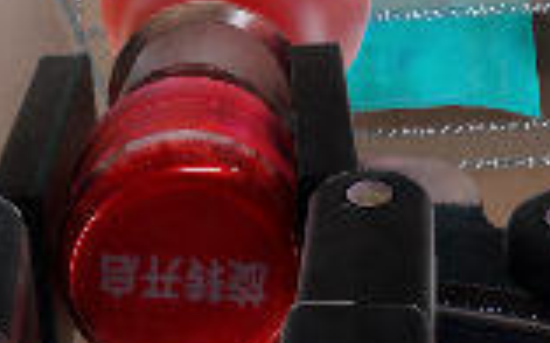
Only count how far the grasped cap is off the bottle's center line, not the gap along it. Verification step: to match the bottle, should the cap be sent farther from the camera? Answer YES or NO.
NO
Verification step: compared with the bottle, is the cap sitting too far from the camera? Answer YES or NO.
YES
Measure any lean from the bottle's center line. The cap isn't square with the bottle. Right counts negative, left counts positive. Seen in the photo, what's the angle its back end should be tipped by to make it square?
5°
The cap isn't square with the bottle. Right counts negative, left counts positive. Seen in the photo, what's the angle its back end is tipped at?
-5°
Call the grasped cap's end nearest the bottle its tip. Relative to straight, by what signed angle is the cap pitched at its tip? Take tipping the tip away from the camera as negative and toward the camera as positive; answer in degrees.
+4°
